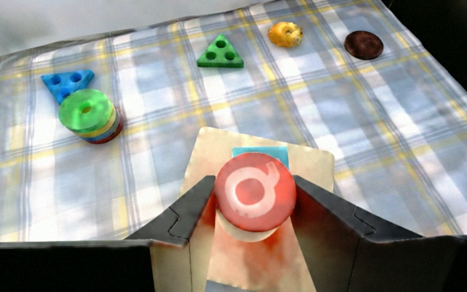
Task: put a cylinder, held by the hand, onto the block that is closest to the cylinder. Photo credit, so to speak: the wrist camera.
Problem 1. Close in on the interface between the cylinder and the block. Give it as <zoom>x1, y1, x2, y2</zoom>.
<zoom>80, 32, 340, 292</zoom>
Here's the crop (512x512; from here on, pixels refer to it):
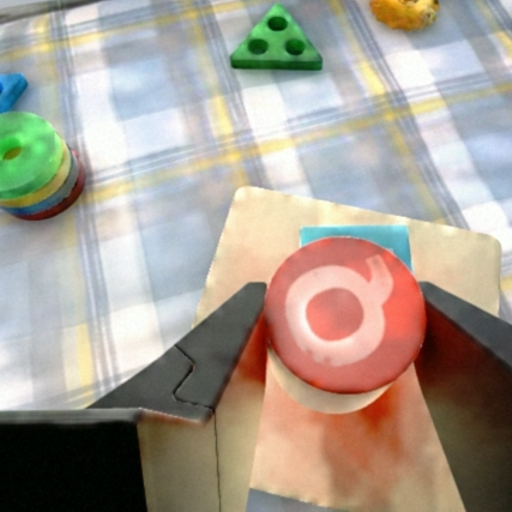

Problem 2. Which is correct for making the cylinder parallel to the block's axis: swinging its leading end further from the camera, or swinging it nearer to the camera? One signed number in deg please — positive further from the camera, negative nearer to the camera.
0

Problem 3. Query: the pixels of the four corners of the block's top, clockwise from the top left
(299, 224), (408, 222), (422, 330), (302, 333)

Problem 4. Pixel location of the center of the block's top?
(358, 275)

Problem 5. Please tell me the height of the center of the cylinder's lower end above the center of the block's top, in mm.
2.8 mm

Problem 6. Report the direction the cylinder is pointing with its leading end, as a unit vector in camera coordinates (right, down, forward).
[-0.04, 0.45, 0.89]

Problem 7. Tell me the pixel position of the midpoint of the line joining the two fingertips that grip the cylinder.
(328, 305)

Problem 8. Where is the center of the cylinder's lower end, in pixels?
(332, 345)

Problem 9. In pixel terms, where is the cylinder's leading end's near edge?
(313, 410)

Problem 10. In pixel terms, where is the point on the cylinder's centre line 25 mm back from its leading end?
(343, 314)

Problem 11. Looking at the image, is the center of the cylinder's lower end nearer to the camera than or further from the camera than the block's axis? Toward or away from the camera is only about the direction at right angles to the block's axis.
nearer

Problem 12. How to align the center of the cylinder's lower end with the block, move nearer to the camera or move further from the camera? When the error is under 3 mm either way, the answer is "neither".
further

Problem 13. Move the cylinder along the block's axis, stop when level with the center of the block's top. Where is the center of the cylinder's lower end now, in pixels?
(331, 348)

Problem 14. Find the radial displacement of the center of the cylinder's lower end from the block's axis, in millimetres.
20.0 mm
